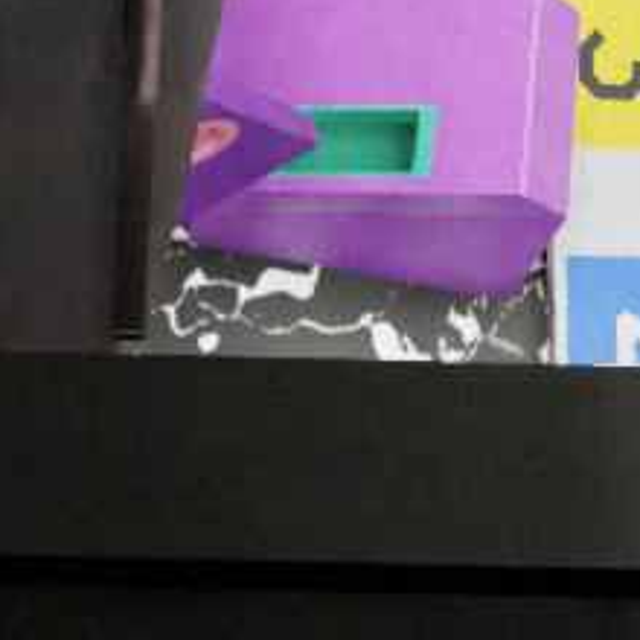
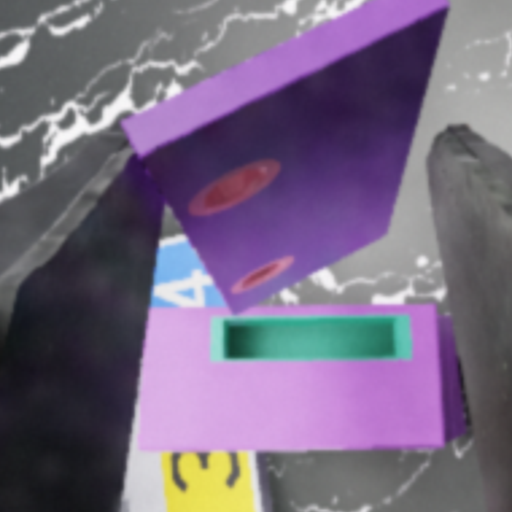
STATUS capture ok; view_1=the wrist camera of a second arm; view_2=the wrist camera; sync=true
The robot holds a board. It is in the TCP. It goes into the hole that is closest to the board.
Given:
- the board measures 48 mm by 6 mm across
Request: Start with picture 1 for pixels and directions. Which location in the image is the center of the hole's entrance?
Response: (297, 140)
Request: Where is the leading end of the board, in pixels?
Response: (203, 193)
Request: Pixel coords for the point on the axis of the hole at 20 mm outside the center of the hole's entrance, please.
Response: (253, 122)
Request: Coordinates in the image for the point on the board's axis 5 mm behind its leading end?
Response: (190, 189)
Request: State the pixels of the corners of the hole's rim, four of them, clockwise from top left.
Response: (190, 111), (419, 110), (412, 172), (178, 170)
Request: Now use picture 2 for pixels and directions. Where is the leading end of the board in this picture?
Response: (306, 265)
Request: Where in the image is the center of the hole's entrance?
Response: (310, 337)
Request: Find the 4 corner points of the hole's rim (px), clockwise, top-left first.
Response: (223, 319), (397, 317), (399, 356), (222, 358)
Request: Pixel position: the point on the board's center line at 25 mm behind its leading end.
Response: (304, 244)
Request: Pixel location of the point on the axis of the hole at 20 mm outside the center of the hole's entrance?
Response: (310, 328)
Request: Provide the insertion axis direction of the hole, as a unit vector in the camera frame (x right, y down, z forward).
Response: [0.01, 0.35, 0.94]
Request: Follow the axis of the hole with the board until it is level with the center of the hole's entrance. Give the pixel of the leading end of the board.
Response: (308, 289)
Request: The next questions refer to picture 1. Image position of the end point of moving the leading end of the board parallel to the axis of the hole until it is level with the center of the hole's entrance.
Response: (288, 219)
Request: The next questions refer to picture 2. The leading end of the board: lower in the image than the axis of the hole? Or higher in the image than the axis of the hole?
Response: higher
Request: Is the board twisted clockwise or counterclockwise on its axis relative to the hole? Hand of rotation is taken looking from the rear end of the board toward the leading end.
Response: counterclockwise
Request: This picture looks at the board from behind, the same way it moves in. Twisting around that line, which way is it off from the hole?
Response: Counterclockwise.
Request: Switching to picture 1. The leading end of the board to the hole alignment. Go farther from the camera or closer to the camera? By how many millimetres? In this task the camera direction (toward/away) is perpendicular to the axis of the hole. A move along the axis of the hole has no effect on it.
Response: 4.5 mm farther
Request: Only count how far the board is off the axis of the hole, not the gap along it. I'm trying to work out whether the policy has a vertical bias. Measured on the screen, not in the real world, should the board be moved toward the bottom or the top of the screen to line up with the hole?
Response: Top
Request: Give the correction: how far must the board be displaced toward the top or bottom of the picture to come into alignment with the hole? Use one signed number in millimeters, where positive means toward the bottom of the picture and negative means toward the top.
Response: -14.3 mm
